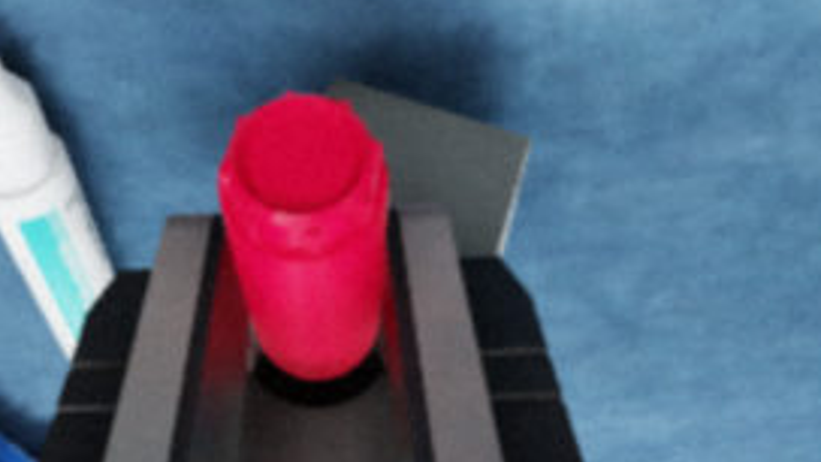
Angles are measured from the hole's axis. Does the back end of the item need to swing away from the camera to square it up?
Yes

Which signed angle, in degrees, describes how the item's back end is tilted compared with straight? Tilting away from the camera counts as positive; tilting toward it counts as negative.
-10°

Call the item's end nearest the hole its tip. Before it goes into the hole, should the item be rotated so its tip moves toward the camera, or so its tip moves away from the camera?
It should be rotated so its tip moves toward the camera.
